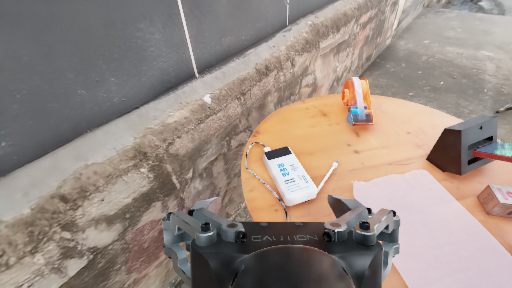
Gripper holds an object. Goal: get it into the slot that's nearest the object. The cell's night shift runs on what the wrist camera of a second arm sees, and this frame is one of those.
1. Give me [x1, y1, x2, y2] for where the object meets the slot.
[412, 110, 512, 210]
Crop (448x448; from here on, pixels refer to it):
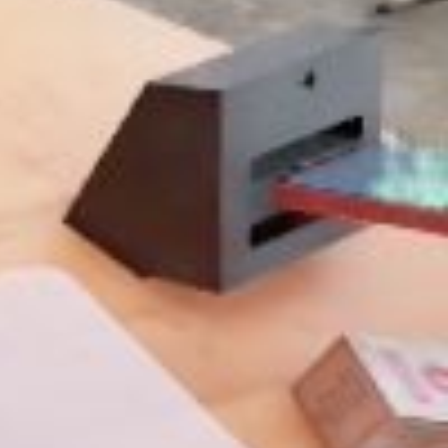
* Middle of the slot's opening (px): (307, 148)
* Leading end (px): (314, 171)
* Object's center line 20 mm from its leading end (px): (367, 179)
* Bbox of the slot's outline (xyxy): [249, 112, 363, 184]
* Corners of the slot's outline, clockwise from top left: (250, 159), (363, 112), (362, 137), (249, 184)
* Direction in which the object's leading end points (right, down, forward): [-0.31, -0.17, 0.93]
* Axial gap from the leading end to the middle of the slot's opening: 2.9 mm
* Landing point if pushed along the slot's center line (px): (307, 169)

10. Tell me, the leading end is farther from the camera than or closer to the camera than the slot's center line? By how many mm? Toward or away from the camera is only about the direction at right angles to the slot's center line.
Hard to tell from this view: somewhere between 5.0 mm closer and 10.0 mm farther. A closer look or another angle would help.
